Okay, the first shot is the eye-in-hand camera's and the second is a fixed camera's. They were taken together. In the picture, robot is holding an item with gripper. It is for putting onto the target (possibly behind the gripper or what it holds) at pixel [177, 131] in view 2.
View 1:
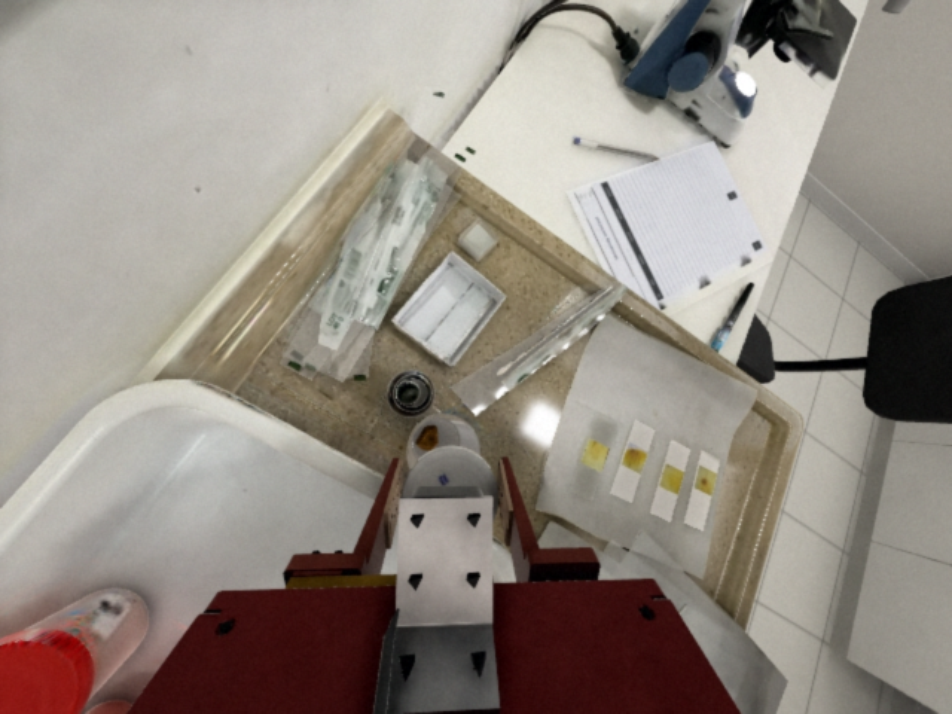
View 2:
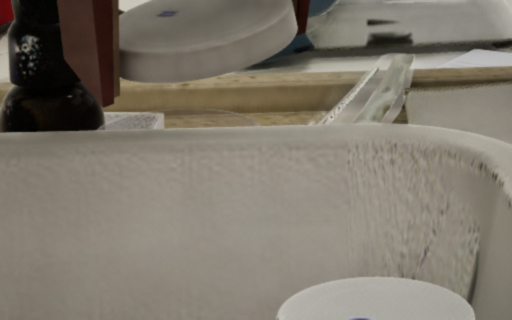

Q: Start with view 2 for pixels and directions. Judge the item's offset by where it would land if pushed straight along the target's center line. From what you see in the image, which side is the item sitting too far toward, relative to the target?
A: The right
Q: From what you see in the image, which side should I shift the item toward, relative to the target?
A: The left
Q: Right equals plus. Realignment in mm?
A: -8.3 mm
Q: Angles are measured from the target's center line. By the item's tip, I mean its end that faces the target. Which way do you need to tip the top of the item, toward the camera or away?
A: away
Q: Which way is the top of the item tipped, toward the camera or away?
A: toward
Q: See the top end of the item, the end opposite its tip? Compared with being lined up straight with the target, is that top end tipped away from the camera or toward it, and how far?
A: Toward the camera, 5 degrees.
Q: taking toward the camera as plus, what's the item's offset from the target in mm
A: +16.6 mm
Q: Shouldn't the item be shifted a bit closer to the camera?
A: No
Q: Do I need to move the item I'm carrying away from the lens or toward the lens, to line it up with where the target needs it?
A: I need to move it away from the lens.
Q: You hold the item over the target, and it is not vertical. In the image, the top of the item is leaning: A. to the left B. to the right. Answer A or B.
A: A
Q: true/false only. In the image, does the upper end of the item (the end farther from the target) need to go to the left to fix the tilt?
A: false
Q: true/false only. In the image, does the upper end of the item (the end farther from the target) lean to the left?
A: true
